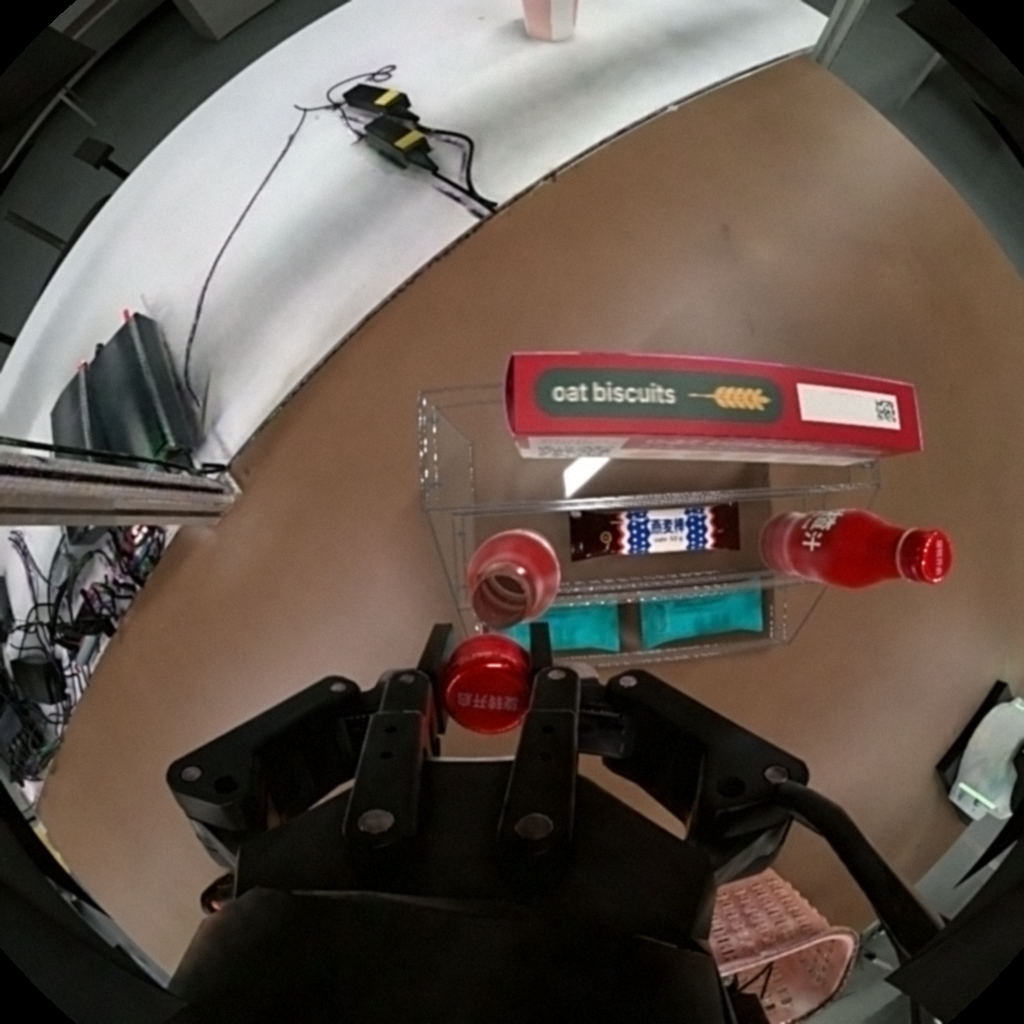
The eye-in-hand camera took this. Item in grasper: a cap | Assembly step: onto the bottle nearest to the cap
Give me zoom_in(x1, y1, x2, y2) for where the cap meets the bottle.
zoom_in(390, 560, 600, 770)
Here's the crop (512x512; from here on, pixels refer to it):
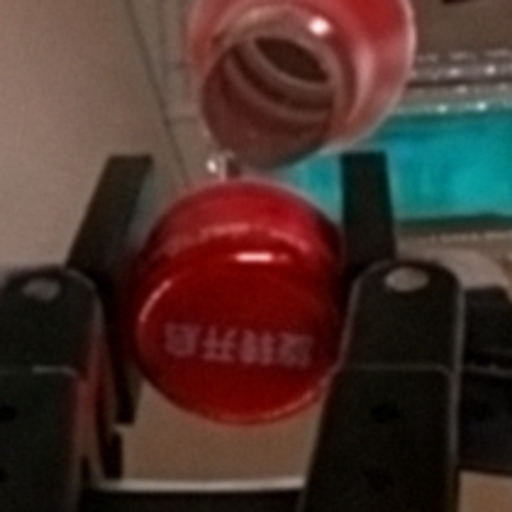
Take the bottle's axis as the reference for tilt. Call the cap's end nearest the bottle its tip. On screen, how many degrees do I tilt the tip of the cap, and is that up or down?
11°, down
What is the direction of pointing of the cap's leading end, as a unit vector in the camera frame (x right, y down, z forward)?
[0.00, -0.17, 0.99]
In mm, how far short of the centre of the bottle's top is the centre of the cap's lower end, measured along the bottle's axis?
Hard to tell when looking along the axis: about 25 to 45 mm. A look from the side would help.
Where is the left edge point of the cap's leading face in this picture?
(142, 268)
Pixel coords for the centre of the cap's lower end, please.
(245, 269)
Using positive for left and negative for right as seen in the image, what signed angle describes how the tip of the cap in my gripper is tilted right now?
5°
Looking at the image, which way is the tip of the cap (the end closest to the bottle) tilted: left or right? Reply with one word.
left
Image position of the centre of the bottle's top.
(267, 101)
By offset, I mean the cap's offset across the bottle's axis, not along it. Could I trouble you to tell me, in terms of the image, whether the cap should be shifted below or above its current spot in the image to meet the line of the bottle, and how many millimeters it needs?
Above, 16.8 mm
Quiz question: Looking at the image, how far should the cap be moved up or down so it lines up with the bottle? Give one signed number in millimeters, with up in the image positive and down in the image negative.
+16.8 mm
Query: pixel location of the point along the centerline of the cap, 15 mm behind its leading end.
(240, 327)
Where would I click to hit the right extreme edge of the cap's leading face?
(349, 267)
